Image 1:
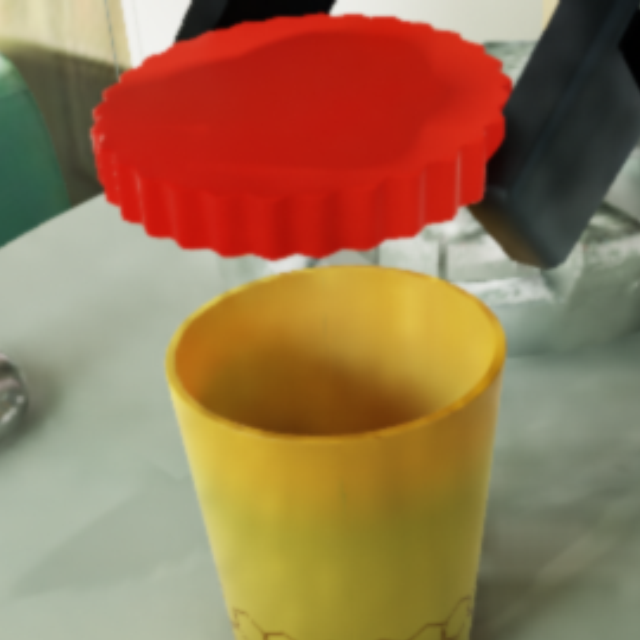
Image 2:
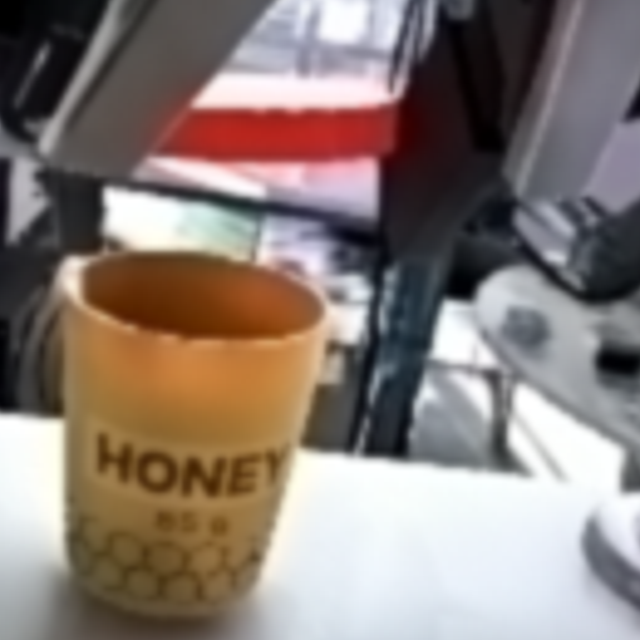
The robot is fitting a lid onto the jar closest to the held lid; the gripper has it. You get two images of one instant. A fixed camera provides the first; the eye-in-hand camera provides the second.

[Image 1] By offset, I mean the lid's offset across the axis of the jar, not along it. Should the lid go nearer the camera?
Yes
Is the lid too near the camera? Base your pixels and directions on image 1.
No
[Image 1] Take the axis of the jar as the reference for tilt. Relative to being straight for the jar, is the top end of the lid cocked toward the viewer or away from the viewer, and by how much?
Toward the viewer, 6°
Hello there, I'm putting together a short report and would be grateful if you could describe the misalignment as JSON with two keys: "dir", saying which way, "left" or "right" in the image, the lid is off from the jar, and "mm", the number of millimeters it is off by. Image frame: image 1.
{"dir": "left", "mm": 2.1}
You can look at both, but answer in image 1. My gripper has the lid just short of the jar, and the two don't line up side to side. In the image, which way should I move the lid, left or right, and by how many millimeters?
Right, 2.1 mm
